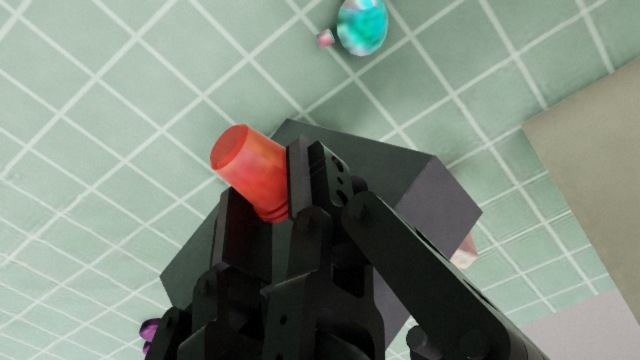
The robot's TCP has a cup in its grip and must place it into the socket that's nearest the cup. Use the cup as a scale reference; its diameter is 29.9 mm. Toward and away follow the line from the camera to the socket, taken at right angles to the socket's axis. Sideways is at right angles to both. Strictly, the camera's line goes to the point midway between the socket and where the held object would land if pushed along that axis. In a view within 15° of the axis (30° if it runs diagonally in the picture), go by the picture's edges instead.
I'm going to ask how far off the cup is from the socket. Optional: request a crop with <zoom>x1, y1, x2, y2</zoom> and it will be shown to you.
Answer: <zoom>190, 90, 440, 340</zoom>
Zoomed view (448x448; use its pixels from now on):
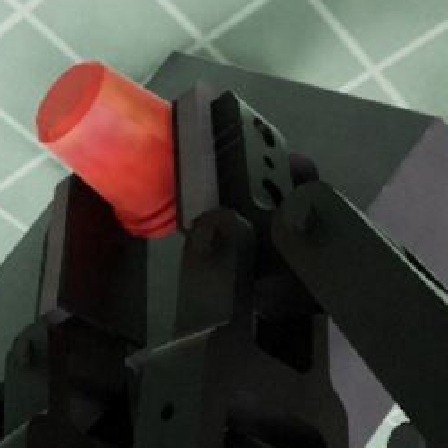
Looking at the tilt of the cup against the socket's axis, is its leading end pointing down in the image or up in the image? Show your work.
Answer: Leading end at (173, 177)
30 mm back along its center line: (69, 100)
If it were straight, that would be at (72, 90)
The difference has a component of 9.3 px down in the image
At about 5.07 px/mm, that's 9.3 / 5.07 = 1.8 mm
Its rear end leans asin(1.8 / 30) = 3° that way, so its leading end points up in the image
Final answer: Up
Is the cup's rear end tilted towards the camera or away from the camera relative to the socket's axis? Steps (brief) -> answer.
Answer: Leading end at (173, 177)
30 mm back along its center line: (69, 100)
If it were straight, that would be at (72, 90)
The difference has a component of 3.6 px towards the camera
At about 1.7 px/mm, that's 3.6 / 1.7 = 2.1 mm
Its rear end leans asin(2.1 / 30) = 4° that way, so its leading end points away from the camera
Final answer: Towards
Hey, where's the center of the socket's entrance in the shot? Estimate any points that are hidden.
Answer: (265, 206)
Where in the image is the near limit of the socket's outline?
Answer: (296, 232)
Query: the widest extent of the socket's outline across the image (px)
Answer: 132
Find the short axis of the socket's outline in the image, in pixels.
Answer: 74
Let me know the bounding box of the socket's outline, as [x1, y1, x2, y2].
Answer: [215, 153, 319, 263]
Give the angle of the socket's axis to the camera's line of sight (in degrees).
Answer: 56
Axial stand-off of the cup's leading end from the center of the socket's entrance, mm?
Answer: 24.8 mm
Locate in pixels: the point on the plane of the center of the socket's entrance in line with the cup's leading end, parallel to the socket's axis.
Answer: (245, 238)
